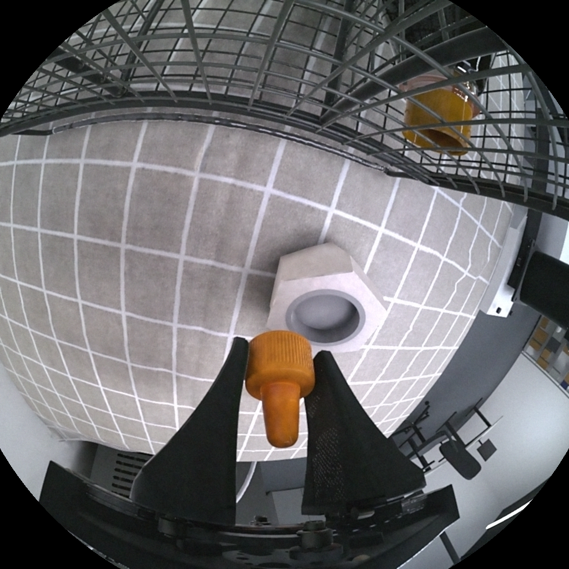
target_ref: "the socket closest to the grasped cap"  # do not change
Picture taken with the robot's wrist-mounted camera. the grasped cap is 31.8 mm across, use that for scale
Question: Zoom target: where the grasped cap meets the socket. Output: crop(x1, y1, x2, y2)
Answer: crop(160, 290, 430, 560)
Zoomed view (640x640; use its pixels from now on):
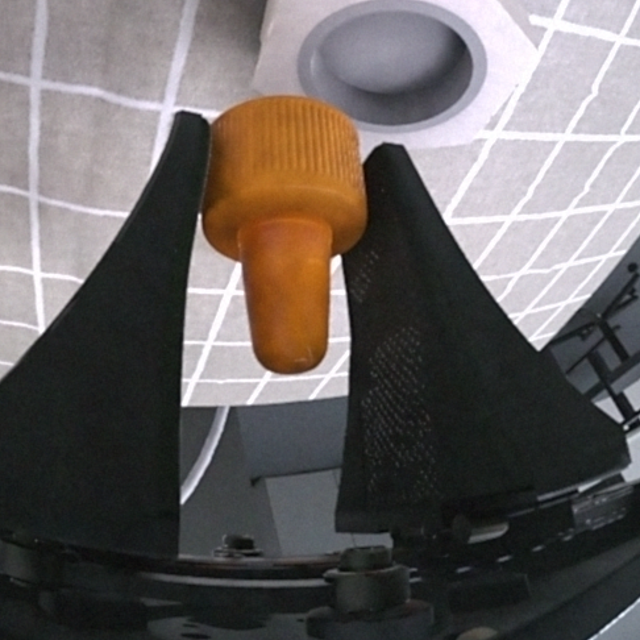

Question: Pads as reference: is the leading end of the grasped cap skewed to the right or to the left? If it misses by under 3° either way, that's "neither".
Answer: neither

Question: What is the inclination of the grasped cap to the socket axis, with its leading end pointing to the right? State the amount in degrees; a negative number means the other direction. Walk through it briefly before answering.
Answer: Leading end at (280, 150)
30 mm back along its center line: (288, 283)
If it were straight, that would be at (253, 287)
The difference has a component of 34.8 px to the right
At about 6.02 px/mm, that's 34.8 / 6.02 = 5.8 mm
Its back end leans asin(5.8 / 30) = 11° that way, so its leading end points to the left
=> -11

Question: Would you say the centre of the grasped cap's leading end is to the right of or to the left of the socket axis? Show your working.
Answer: Leading end at (280, 150), socket at (392, 74)
Gap along the axis ≈ 24.2 mm
Pushed straight in, it lands at (296, 66)
Its miss has a component of 95.9 px to the left
Scale that way ≈ 4.34 px/mm
Offset = 95.9 / 4.34 = 22.1 mm
=> left

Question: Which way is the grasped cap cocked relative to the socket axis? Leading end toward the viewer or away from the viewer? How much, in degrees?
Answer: 5° away

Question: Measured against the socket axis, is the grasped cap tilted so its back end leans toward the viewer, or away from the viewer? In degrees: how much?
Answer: 5° toward
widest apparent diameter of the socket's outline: 163 px
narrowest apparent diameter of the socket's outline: 115 px
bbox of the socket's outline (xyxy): [310, 10, 473, 125]
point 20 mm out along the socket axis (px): (391, 143)
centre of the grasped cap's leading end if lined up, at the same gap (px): (390, 159)
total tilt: 12°
